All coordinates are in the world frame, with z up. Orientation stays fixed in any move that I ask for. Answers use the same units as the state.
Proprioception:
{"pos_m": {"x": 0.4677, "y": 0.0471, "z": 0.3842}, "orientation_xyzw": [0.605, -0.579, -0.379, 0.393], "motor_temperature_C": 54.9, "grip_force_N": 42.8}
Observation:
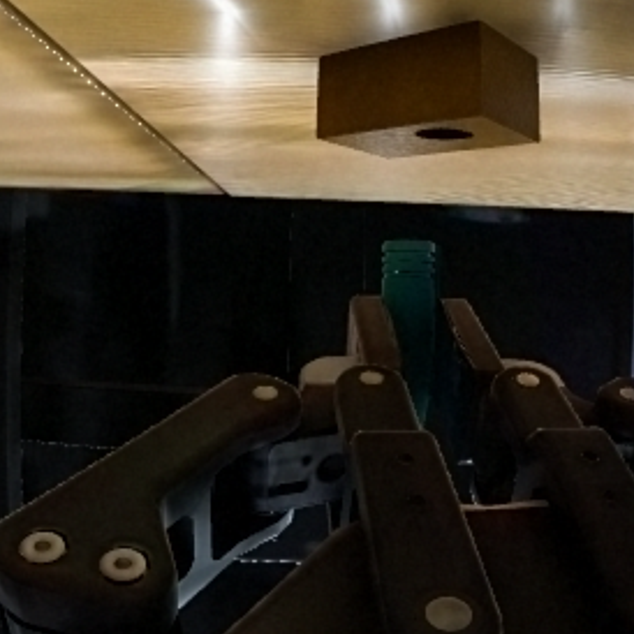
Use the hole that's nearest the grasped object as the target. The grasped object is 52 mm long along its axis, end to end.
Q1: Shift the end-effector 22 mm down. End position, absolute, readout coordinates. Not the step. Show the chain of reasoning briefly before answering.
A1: Now at {"x": 0.4677, "y": 0.0471, "z": 0.3842}
Move by {"x": 0.0000, "y": 0.0000, "z": -0.0220}
x: 0.4677 + 0.0000 = 0.4677
y: 0.0471 + 0.0000 = 0.0471
z: 0.3842 - 0.0220 = 0.3622
So: {"x": 0.4677, "y": 0.0471, "z": 0.3622}
